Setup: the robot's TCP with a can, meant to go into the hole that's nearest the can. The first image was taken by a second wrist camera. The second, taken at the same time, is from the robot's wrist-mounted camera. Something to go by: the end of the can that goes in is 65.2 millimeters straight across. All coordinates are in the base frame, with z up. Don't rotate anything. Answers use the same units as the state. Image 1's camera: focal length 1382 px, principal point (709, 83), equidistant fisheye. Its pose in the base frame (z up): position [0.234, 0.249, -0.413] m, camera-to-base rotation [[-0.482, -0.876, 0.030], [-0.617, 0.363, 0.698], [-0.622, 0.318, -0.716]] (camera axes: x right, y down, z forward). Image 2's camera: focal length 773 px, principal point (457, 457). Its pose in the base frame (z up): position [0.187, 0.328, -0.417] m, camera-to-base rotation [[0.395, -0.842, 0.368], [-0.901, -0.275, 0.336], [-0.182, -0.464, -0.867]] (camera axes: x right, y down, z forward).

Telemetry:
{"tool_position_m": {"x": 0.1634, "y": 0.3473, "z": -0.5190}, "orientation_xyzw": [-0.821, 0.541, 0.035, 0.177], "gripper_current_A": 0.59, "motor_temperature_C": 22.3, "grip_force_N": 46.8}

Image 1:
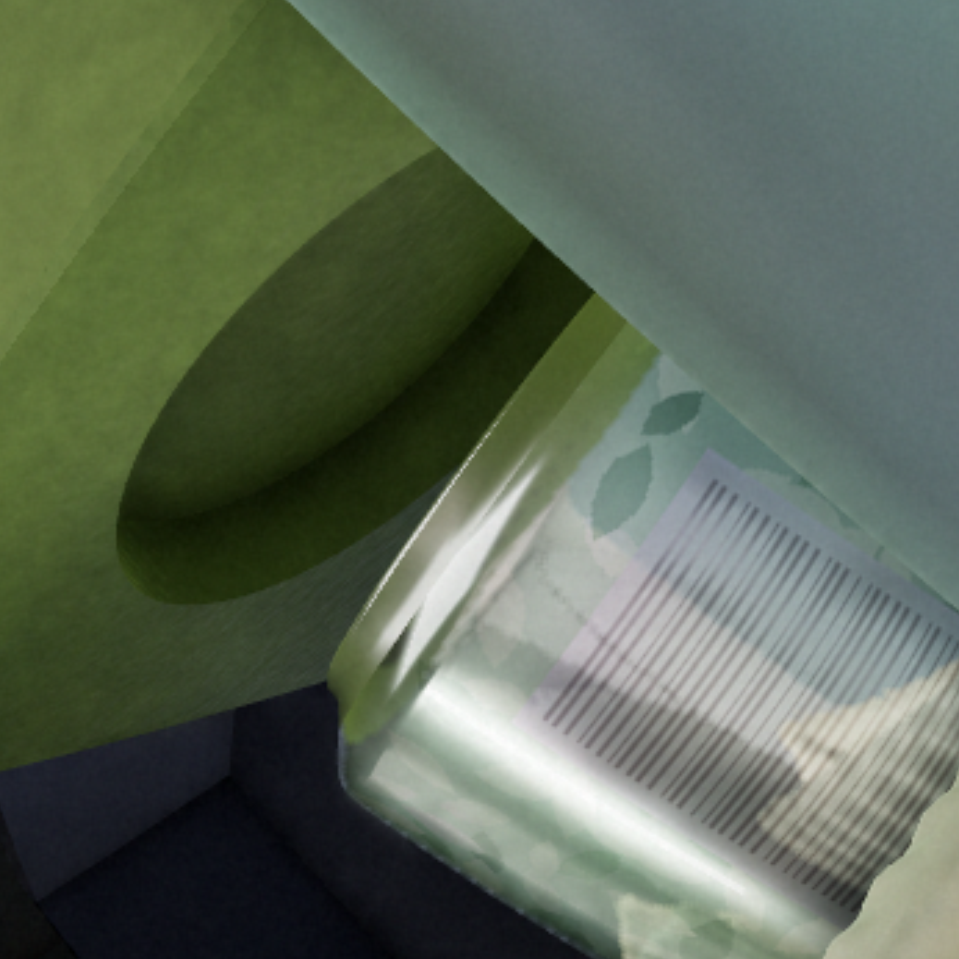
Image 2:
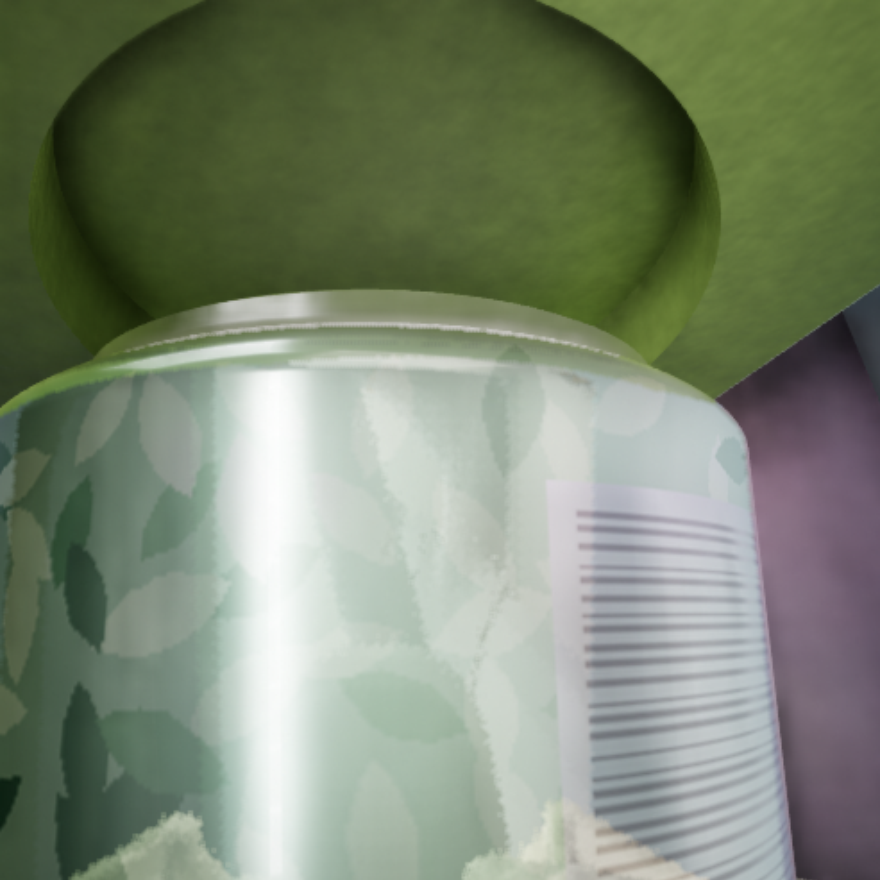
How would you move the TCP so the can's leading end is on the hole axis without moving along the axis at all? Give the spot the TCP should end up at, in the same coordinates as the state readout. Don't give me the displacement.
{"x": 0.1640, "y": 0.3462, "z": -0.5194}
